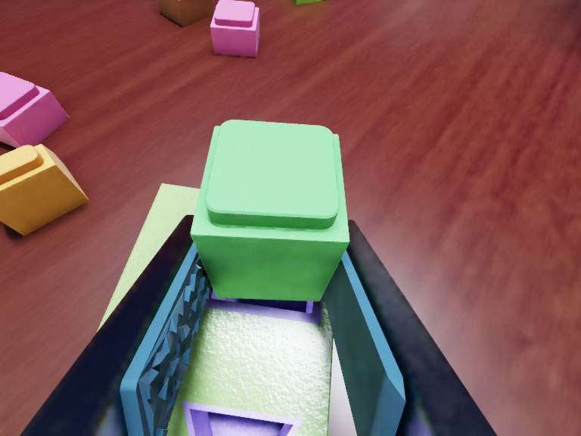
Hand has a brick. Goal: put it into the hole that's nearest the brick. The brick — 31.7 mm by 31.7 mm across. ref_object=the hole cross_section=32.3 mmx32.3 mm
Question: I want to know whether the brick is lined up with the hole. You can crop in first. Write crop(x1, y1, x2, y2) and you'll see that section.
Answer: crop(90, 80, 370, 360)
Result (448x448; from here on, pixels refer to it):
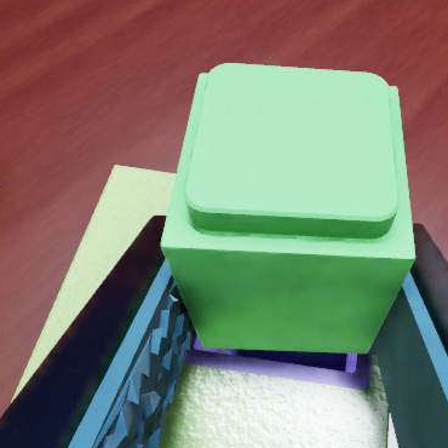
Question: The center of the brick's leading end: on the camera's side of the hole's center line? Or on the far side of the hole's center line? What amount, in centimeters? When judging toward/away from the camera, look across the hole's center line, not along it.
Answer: Far side, 0.06 cm
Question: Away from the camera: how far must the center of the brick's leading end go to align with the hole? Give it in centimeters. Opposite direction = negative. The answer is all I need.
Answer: -0.06
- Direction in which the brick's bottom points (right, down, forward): [-0.07, 0.54, 0.84]
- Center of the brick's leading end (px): [289, 275]
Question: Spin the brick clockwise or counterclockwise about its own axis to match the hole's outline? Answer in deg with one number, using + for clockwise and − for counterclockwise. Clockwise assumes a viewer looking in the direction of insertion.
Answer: 6
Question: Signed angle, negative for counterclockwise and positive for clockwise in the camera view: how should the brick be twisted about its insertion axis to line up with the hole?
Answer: 6°
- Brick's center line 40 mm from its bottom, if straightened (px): [291, 158]
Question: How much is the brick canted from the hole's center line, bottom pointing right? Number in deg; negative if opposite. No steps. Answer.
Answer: -1
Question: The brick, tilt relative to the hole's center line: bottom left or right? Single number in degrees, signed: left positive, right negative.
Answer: 1
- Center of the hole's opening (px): [287, 285]
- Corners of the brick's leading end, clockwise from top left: [222, 208], [362, 216], [368, 354], [201, 348]
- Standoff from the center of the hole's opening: 0.36 cm
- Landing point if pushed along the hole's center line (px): [289, 282]
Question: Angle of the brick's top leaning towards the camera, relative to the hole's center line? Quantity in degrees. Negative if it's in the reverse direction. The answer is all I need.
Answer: -3
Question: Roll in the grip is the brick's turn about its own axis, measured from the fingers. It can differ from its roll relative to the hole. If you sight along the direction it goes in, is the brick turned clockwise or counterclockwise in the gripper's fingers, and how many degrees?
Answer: Clockwise, 2 degrees
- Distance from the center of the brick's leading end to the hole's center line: 0.07 cm
